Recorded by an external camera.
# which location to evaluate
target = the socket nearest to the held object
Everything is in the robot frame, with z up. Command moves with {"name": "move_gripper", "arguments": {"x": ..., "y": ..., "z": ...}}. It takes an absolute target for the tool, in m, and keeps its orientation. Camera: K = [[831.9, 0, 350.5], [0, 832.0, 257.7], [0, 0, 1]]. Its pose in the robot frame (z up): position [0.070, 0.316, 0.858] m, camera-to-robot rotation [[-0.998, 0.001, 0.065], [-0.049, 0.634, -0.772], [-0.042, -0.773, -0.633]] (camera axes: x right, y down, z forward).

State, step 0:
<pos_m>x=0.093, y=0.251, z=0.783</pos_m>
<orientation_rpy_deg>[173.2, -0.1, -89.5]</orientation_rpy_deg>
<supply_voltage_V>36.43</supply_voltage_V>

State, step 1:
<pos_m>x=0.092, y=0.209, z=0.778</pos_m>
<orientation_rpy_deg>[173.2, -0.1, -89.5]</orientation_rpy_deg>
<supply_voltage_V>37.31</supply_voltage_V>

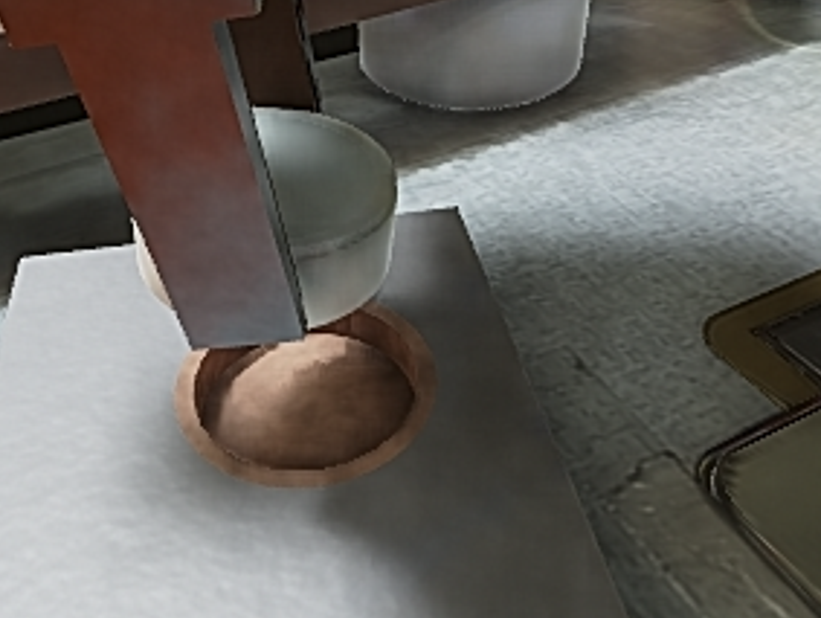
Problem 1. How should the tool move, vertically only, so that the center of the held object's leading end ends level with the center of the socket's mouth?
{"name": "move_gripper", "arguments": {"x": 0.092, "y": 0.209, "z": 0.746}}

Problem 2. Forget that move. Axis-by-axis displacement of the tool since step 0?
x=-0.001, y=-0.042, z=-0.005

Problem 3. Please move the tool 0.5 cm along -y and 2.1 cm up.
{"name": "move_gripper", "arguments": {"x": 0.092, "y": 0.204, "z": 0.799}}
